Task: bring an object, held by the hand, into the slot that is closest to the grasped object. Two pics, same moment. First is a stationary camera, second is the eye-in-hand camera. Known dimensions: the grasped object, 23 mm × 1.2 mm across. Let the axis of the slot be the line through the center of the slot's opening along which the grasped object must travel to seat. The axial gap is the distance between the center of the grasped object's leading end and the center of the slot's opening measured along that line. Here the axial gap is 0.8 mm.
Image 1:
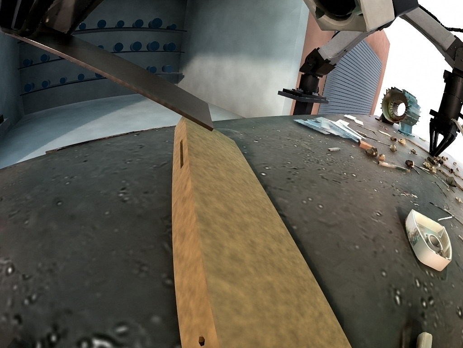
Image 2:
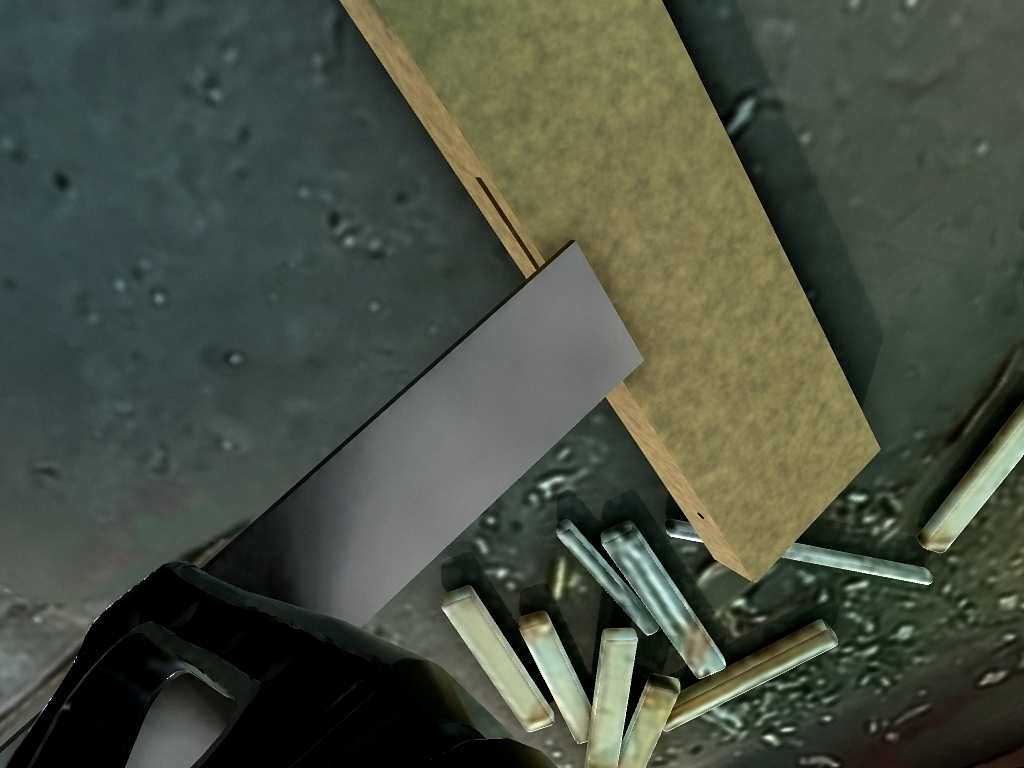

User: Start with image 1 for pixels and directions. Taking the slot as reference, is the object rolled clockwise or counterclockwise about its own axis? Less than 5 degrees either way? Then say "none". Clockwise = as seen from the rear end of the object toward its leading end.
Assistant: Clockwise

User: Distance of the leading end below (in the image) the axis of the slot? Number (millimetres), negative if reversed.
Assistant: -16.4

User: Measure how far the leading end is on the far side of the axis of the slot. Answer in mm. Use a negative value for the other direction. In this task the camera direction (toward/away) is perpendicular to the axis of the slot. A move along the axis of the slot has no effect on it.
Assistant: -13.4

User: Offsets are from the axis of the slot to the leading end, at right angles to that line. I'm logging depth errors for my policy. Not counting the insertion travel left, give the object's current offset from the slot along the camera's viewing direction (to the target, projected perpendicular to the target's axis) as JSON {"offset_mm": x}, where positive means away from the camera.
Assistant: {"offset_mm": -13.4}

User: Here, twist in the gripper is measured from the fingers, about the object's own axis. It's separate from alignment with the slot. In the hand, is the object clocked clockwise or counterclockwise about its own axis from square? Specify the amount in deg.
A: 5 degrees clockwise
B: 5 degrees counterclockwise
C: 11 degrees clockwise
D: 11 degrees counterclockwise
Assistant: A

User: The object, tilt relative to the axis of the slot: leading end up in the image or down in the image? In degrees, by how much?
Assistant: Up, 2 degrees

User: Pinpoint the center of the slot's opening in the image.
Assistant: (181, 152)

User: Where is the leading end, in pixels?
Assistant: (209, 115)

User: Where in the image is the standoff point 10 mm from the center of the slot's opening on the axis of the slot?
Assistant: (159, 140)

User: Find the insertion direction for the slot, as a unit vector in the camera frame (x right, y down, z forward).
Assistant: [0.78, 0.40, 0.48]

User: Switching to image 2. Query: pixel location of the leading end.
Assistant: (609, 302)

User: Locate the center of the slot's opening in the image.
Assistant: (519, 240)

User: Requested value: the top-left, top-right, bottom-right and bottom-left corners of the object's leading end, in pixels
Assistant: (571, 238), (576, 240), (644, 360), (640, 357)

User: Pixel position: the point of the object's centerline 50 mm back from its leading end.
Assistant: (339, 550)

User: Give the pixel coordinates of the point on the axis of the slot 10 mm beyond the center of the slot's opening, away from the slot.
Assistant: (472, 281)

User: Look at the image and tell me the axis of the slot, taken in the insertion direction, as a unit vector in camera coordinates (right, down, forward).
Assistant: [0.72, -0.66, 0.21]

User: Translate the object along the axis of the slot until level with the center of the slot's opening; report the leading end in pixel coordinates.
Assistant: (614, 298)

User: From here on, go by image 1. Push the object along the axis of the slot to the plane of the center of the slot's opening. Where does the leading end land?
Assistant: (211, 116)

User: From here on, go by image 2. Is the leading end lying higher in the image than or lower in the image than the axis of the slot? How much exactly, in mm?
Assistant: Lower, 15.7 mm

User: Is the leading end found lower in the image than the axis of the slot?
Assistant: Yes

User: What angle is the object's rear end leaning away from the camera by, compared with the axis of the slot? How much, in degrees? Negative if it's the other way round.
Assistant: 2

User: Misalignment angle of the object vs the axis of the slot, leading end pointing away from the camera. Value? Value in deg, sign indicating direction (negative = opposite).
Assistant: -2
